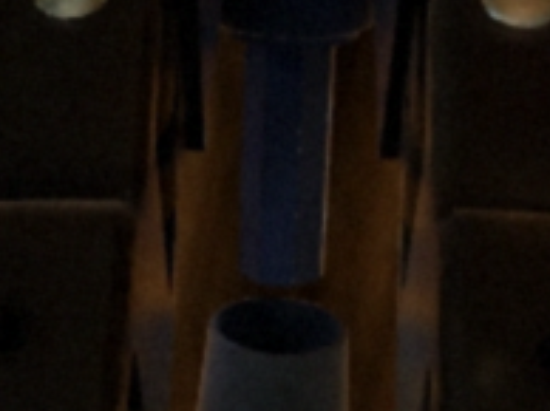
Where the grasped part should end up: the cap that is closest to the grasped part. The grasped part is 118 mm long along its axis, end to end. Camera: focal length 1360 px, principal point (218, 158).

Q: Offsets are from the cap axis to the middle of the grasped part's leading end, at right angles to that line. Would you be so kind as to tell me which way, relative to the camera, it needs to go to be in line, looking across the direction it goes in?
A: Away from the camera

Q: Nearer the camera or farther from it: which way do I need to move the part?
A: Farther from it.

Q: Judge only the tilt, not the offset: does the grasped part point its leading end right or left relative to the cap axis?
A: right

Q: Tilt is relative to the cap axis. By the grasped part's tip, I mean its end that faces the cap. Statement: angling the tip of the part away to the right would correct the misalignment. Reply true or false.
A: false

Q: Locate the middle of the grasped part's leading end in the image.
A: (281, 269)

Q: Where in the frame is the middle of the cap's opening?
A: (278, 325)

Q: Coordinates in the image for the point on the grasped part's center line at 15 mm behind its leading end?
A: (287, 131)

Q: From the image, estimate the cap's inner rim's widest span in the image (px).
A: 125 px

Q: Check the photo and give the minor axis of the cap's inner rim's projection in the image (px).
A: 55 px

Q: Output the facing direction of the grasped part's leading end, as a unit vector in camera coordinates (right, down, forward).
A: [-0.02, 0.94, 0.33]

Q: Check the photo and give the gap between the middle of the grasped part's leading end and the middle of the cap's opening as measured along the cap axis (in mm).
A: 7.3 mm

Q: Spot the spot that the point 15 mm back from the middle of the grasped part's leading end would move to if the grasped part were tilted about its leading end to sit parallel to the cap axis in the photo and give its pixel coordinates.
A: (291, 131)

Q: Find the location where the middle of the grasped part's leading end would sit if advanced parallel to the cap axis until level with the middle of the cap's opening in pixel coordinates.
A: (277, 332)
